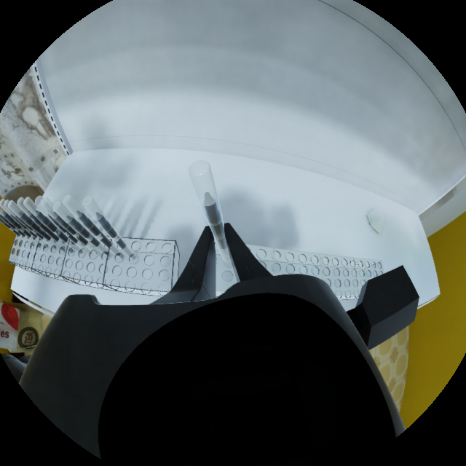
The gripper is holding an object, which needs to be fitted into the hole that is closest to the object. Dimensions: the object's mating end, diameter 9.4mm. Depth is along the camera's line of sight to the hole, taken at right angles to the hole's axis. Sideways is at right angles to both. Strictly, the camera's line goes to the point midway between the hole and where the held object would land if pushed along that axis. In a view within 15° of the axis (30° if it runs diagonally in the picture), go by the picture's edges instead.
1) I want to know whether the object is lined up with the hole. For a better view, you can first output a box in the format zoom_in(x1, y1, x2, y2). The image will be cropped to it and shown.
zoom_in(180, 220, 280, 320)
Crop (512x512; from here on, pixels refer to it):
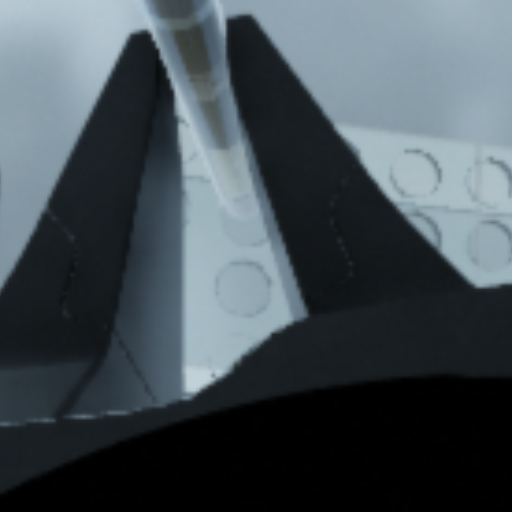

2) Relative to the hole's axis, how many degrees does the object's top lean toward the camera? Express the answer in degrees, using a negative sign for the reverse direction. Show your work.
Leading end at (243, 196)
50 mm back along its center line: (213, 105)
If it were straight, that would be at (285, 96)
The difference has a component of 34.4 px toward the camera
At about 5.7 px/mm, that's 34.4 / 5.7 = 6.0 mm
Its top leans asin(6.0 / 50) = 7° that way, so its leading end points away from the camera
So: +7

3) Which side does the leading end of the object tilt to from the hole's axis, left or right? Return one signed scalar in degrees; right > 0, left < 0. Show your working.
Leading end at (243, 196)
50 mm back along its center line: (213, 105)
If it were straight, that would be at (285, 96)
The difference has a component of 62.0 px left
At about 6.29 px/mm, that's 62.0 / 6.29 = 9.9 mm
Its top leans asin(9.9 / 50) = 11° that way, so its leading end points right
So: +11
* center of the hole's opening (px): (249, 218)
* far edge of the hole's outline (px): (260, 195)
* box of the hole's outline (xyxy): [223, 192, 276, 244]
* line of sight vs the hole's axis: 19 degrees
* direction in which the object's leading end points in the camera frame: [0.07, 0.42, 0.91]
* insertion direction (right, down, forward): [-0.16, 0.45, 0.88]
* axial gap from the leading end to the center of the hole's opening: 7.8 mm
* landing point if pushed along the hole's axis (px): (238, 208)
